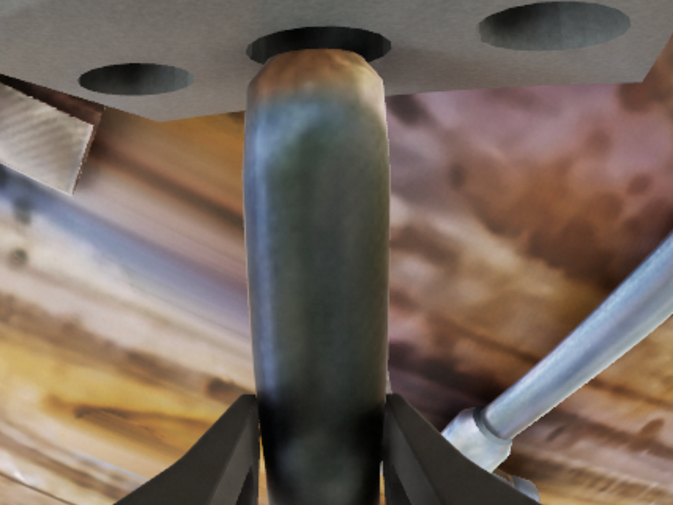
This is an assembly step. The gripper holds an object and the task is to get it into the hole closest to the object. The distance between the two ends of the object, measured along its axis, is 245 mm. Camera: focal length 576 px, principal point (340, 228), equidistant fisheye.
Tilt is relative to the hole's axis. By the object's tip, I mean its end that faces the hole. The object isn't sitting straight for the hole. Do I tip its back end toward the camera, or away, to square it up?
Toward
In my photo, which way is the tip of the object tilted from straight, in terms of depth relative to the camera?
Toward the camera
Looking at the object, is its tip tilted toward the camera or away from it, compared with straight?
toward
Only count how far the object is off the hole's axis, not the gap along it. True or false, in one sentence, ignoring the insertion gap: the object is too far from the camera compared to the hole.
True, it is too far from the camera.
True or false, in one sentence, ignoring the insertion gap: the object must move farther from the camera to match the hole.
False, it must not move farther from the camera.
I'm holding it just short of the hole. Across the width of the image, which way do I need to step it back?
To the right.
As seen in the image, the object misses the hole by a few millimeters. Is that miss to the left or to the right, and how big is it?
To the left, 0.7 mm
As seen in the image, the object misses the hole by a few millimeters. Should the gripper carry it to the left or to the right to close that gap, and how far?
To the right, 0.7 mm
